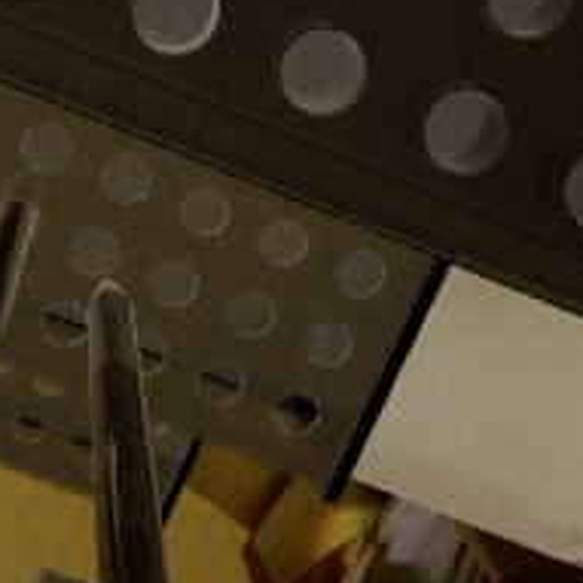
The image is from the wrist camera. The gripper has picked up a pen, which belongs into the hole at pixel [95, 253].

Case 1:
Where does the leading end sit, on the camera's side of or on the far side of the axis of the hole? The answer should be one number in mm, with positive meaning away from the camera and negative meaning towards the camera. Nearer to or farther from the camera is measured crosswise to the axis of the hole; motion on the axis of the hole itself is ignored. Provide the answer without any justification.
8.0

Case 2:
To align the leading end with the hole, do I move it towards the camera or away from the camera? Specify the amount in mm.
Towards, 8.0 mm

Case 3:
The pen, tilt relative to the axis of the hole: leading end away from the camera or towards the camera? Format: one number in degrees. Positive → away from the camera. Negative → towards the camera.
-3.7

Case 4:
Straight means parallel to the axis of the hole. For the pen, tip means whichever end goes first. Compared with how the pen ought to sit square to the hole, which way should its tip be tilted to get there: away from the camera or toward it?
Away from the camera
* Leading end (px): [107, 285]
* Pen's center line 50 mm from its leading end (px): [115, 377]
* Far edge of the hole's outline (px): [98, 275]
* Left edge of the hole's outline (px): [72, 256]
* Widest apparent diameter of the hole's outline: 46 px
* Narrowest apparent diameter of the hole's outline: 44 px
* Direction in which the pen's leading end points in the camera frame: [-0.04, -0.22, 0.97]
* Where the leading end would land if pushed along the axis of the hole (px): [107, 284]
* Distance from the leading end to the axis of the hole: 8.2 mm
